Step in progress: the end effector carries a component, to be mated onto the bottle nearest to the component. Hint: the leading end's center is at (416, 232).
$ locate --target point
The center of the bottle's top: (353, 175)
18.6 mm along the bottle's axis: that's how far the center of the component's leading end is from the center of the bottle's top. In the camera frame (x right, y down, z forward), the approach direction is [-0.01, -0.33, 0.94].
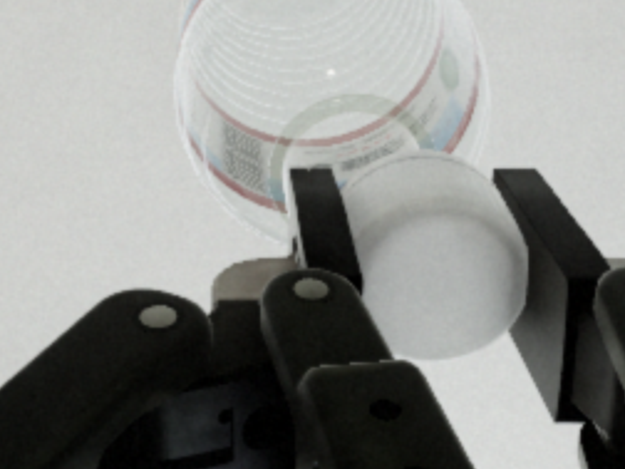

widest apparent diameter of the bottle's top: 172 px
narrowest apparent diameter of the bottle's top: 151 px
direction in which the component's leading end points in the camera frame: [0.00, -0.29, 0.96]
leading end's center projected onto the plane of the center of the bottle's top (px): (395, 176)
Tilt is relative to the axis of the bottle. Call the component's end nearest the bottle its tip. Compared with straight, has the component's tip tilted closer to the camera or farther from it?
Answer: Farther from the camera.
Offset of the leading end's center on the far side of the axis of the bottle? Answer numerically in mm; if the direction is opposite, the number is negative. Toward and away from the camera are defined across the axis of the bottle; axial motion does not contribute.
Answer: 3
